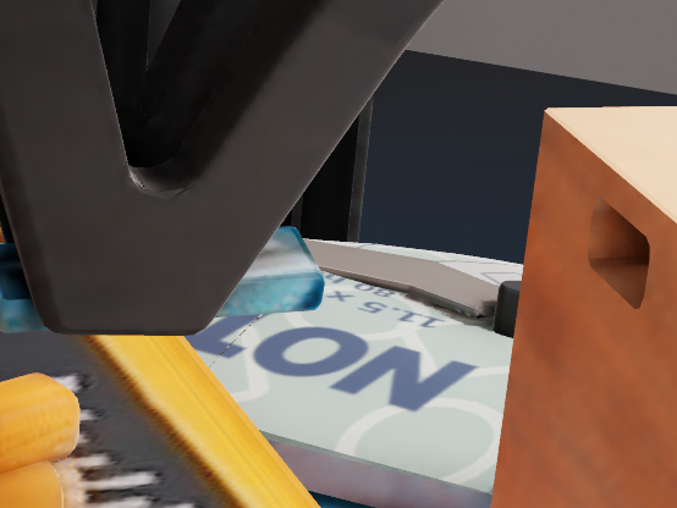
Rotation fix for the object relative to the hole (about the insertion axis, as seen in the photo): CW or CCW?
CCW
